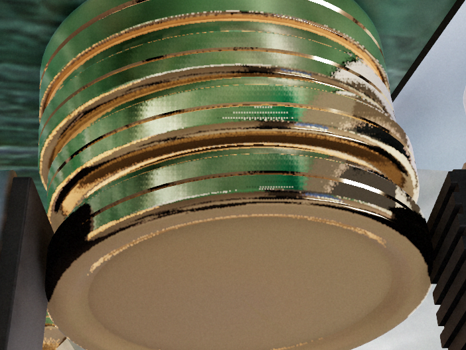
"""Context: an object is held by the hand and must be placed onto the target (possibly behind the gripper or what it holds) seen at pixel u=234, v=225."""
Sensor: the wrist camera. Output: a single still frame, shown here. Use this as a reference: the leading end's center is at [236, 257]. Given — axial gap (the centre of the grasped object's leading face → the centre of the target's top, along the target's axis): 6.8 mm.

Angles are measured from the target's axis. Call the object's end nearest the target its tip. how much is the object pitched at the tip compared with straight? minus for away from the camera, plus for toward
-8.2°
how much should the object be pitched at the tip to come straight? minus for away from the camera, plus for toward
+8.2°
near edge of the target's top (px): [226, 131]
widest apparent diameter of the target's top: 372 px
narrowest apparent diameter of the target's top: 153 px
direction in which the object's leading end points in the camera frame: [-0.07, -0.86, 0.50]
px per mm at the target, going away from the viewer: 2.0
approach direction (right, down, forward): [-0.07, -0.92, 0.38]
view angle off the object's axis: 60.7 degrees
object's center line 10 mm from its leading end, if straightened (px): [240, 305]
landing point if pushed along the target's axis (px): [234, 226]
